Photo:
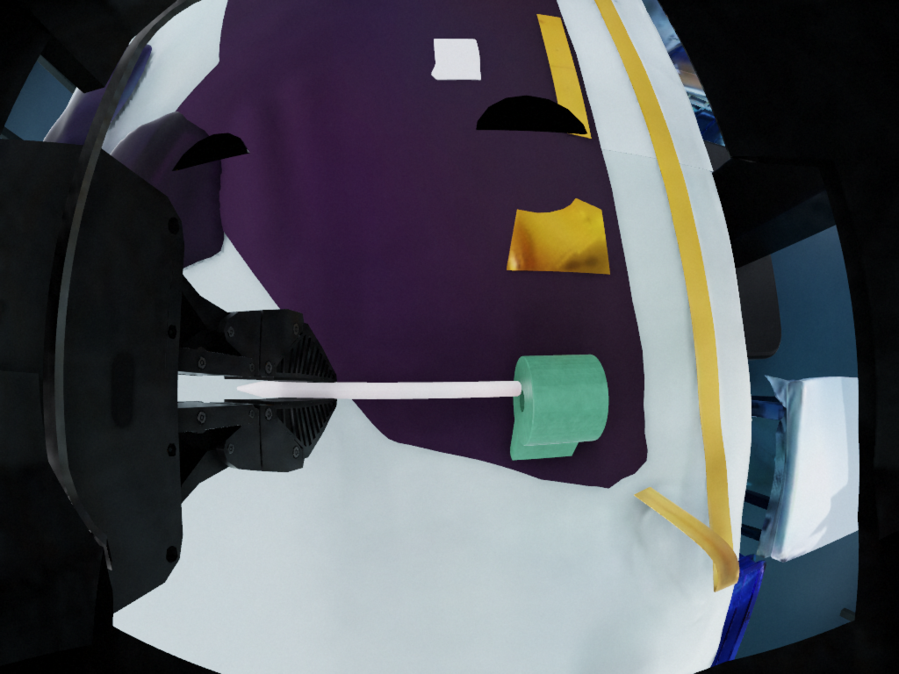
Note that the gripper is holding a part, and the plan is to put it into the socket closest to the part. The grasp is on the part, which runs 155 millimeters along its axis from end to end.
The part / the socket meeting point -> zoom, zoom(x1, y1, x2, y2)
zoom(470, 330, 570, 430)
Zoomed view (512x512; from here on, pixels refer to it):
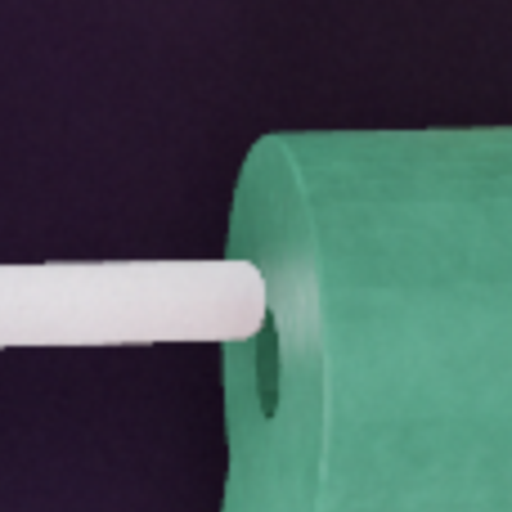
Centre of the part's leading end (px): (253, 299)
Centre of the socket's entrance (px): (267, 363)
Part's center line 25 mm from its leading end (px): (33, 305)
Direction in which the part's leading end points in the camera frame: [0.98, 0.01, 0.19]
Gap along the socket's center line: 1.0 mm
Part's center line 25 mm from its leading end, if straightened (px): (27, 305)
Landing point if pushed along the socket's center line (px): (262, 298)
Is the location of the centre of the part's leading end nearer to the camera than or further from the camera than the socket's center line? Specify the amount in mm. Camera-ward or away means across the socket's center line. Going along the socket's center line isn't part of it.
Unclear from this view: somewhere between 3.0 mm nearer and 7.0 mm further. A closer look or another angle would help.
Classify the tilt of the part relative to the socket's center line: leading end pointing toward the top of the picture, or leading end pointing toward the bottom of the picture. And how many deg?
0°
